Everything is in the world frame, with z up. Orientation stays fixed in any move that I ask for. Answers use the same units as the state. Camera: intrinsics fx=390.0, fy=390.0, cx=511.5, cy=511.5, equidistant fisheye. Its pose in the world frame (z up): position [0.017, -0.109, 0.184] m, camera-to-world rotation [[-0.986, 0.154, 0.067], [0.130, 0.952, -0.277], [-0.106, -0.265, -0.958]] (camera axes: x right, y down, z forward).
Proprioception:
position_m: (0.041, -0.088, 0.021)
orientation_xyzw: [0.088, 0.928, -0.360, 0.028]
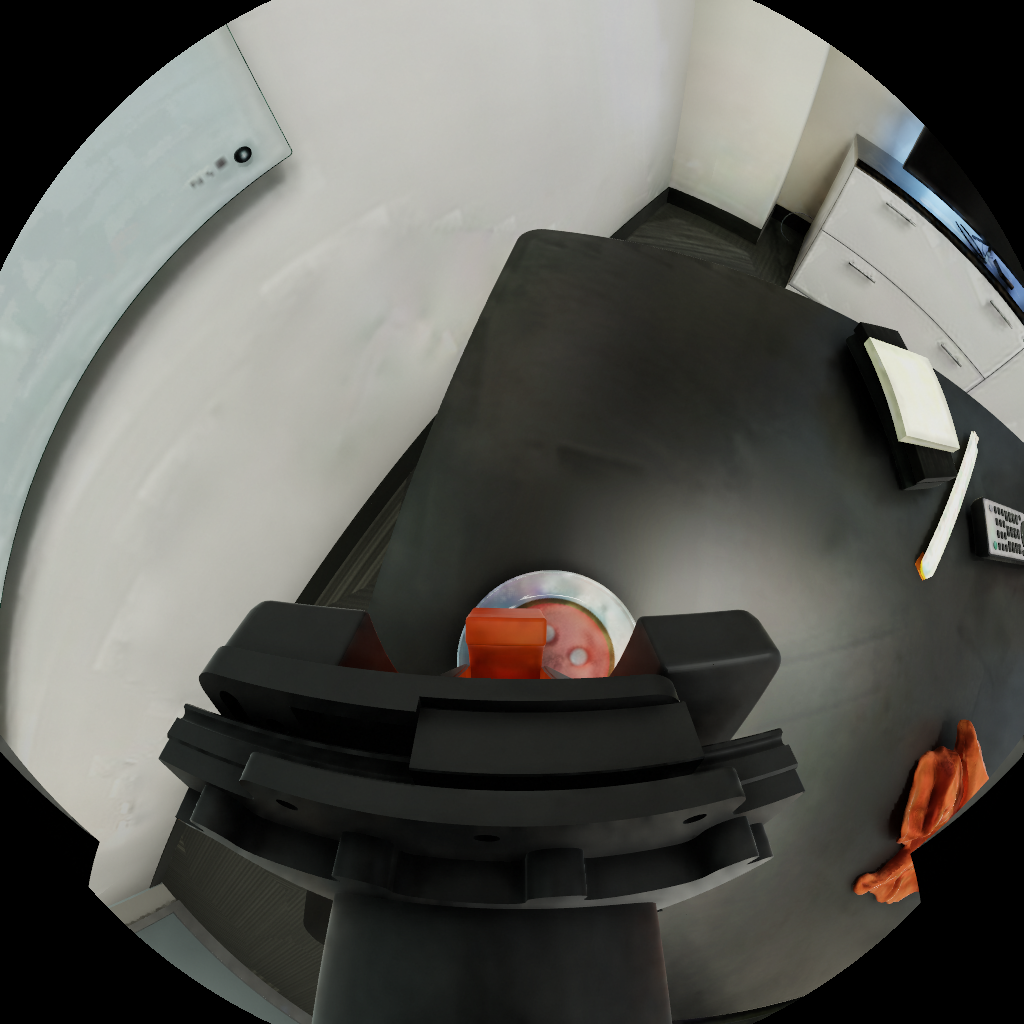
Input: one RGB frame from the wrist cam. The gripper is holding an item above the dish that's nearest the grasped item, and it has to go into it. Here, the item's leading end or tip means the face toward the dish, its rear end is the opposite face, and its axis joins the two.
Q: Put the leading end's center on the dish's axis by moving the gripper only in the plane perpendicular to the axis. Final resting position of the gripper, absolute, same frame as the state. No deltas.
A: (0.021, -0.089, 0.021)

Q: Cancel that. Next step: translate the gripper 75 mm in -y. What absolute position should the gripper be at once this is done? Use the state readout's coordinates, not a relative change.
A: (0.041, -0.163, 0.021)
